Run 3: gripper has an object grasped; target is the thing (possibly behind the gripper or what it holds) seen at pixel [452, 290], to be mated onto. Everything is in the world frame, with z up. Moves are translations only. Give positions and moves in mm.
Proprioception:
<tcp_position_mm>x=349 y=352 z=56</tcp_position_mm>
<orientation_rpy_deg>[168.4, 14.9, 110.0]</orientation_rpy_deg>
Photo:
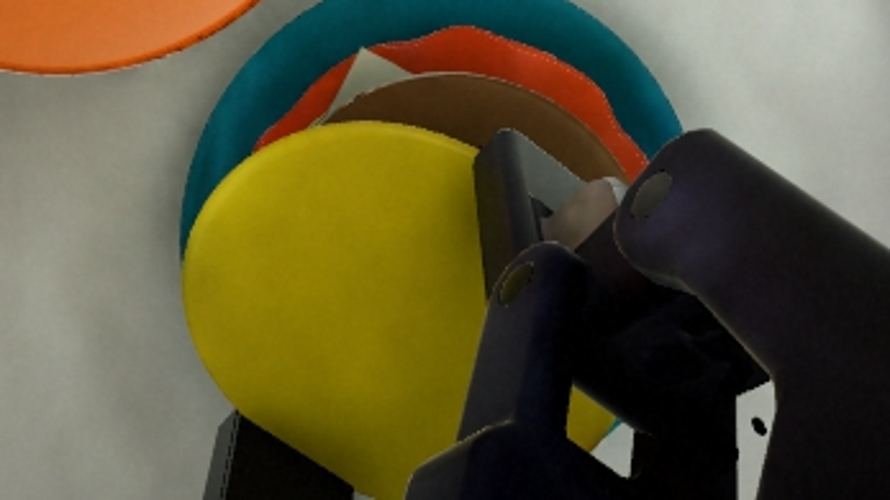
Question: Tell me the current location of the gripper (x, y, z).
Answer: x=349 y=352 z=56
